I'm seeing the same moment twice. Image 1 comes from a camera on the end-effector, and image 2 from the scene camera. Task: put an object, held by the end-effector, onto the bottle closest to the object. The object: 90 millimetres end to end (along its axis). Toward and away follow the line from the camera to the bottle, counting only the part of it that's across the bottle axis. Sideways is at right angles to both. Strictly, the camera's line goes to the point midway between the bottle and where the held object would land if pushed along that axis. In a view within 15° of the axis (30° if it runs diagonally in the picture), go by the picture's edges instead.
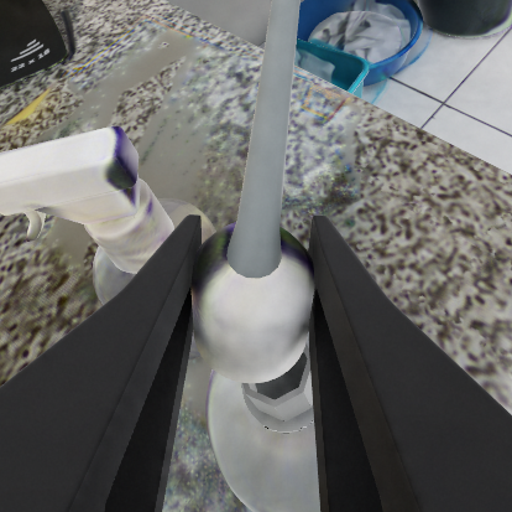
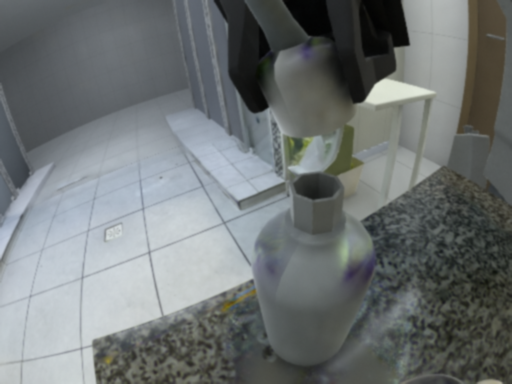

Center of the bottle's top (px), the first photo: [273, 360]
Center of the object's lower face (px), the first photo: [250, 323]
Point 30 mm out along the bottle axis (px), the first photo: [247, 314]
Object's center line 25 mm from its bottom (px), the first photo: [254, 248]
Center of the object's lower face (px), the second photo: [317, 114]
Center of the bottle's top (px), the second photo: [316, 185]
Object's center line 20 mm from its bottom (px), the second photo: [294, 53]
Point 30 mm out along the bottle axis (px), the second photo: [315, 101]
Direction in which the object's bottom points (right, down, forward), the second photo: [0.41, 0.68, 0.61]
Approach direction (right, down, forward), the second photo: [0.12, 0.81, 0.57]
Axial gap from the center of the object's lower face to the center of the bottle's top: 26.0 mm
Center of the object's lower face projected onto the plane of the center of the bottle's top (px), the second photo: [317, 184]
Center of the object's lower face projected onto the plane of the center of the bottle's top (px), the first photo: [272, 362]
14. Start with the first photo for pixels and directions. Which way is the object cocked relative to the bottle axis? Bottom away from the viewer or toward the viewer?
Toward
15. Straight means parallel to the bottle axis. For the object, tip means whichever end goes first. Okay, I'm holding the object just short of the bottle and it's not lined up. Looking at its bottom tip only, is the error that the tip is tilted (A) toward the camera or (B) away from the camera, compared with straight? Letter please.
A
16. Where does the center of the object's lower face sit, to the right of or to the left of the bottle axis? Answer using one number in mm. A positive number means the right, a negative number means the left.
-0.4
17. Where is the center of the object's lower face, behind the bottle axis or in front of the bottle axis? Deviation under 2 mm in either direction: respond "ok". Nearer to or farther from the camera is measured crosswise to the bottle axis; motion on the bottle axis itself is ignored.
ok
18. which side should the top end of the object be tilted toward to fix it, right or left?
left
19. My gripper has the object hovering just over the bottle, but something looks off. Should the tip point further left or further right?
Further right.
